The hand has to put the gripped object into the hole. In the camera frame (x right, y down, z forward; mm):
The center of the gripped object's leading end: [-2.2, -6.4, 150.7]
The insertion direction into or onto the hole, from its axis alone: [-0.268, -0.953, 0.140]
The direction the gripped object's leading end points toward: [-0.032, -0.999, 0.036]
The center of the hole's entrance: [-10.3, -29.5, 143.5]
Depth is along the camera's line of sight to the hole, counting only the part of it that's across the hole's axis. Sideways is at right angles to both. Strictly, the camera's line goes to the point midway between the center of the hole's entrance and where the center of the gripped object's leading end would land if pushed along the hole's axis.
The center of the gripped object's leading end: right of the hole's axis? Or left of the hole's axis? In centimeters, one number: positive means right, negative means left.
0.17

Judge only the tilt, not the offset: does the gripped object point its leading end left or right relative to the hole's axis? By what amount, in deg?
Right, 14 deg

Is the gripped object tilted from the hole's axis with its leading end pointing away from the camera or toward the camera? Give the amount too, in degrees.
Toward, 6 deg

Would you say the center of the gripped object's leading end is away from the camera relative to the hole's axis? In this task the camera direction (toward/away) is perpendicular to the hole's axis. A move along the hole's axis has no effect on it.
Yes
